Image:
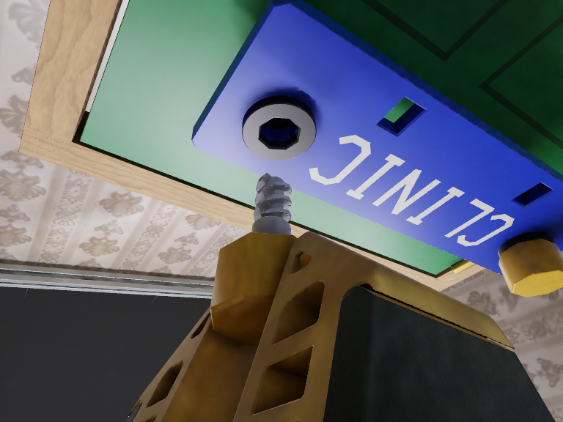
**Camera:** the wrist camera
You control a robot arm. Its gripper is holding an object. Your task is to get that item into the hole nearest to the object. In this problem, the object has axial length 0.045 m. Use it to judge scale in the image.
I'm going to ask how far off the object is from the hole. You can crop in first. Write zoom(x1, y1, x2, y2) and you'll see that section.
zoom(150, 90, 420, 360)
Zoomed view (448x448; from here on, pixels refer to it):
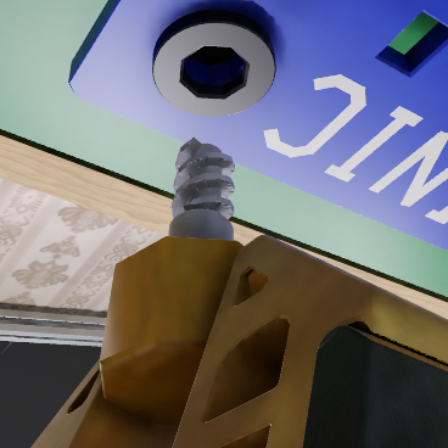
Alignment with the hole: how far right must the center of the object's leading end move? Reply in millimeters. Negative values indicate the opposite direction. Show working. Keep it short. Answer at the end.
Leading end at [205, 154], hole at [214, 73]
Gap along the axis ≈ 19.6 mm
Pushed straight in, it lands at [203, 80]
Its miss has a component of 11.2 px left
Scale that way ≈ 5.14 px/mm
Offset = 11.2 / 5.14 = 2.2 mm
=> 2.2
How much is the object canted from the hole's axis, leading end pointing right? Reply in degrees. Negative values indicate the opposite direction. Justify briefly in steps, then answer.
Leading end at [205, 154]
30 mm back along its center line: [197, 296]
If it were straight, that would be at [210, 302]
The difference has a component of 13.1 px left
At about 6.73 px/mm, that's 13.1 / 6.73 = 1.9 mm
Its tail end leans asin(1.9 / 30) = 4° that way, so its leading end points right
=> 4
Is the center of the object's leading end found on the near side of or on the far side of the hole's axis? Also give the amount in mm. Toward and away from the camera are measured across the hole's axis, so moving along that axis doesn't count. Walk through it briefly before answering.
Leading end at [205, 154], hole at [214, 73]
Gap along the axis ≈ 19.6 mm
Pushed straight in, it lands at [203, 80]
Its miss has a component of 6.9 px to the far side
Scale that way ≈ 3.94 px/mm
Offset = 6.9 / 3.94 = 1.8 mm
=> 1.8 mm to the far side
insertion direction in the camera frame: [-0.04, -0.78, 0.62]
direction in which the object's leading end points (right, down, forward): [0.03, -0.74, 0.67]
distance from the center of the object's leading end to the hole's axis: 2.8 mm
